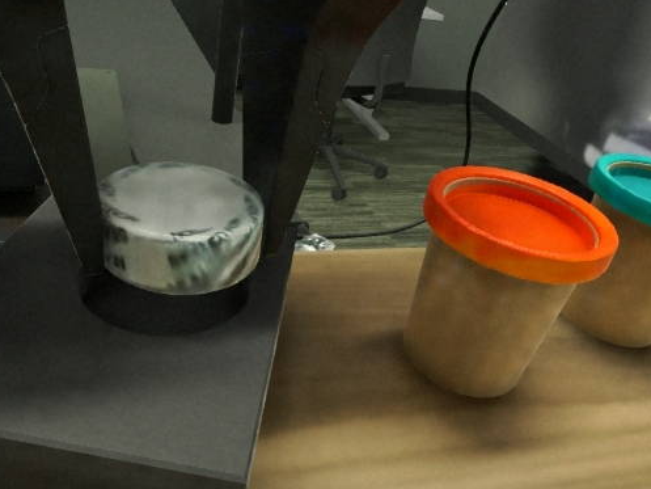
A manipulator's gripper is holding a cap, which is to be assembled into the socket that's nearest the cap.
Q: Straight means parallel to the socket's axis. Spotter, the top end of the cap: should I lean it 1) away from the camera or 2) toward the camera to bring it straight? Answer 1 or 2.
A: 2
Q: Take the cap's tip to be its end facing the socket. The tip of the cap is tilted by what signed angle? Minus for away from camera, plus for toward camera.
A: +2°
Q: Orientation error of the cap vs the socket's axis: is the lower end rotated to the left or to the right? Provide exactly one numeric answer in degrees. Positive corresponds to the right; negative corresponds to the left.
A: -1
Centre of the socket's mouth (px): (167, 277)
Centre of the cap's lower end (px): (179, 252)
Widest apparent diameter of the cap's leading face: 156 px
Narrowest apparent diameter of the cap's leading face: 84 px
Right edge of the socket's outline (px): (252, 279)
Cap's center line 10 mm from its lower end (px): (182, 217)
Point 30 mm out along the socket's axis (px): (171, 171)
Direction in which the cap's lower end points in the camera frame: [-0.16, 0.84, 0.51]
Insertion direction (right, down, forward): [-0.15, 0.82, 0.54]
